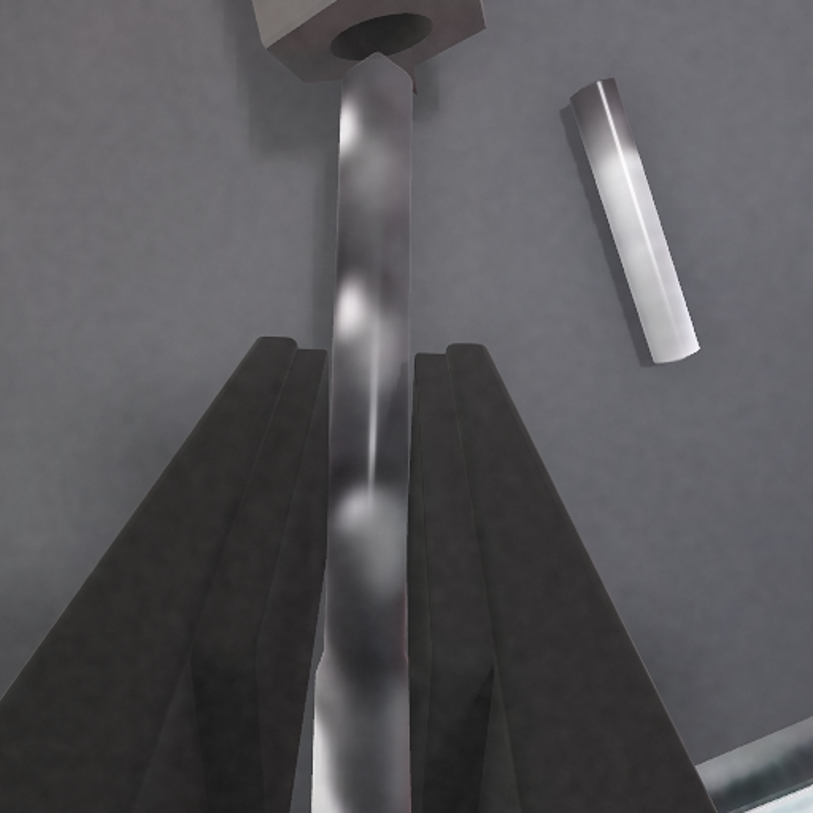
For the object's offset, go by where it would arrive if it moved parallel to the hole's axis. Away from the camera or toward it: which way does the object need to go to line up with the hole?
toward

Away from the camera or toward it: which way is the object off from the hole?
away

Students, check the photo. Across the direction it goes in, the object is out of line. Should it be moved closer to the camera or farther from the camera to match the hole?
Closer

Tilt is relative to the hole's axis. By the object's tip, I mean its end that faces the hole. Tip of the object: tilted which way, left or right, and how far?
12° to the right

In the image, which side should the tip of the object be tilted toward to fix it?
Left

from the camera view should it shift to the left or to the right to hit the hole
to the right

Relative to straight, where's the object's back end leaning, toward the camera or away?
It's leaning toward the camera.

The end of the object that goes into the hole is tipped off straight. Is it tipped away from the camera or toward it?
away

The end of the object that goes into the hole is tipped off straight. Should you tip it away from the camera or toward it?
toward
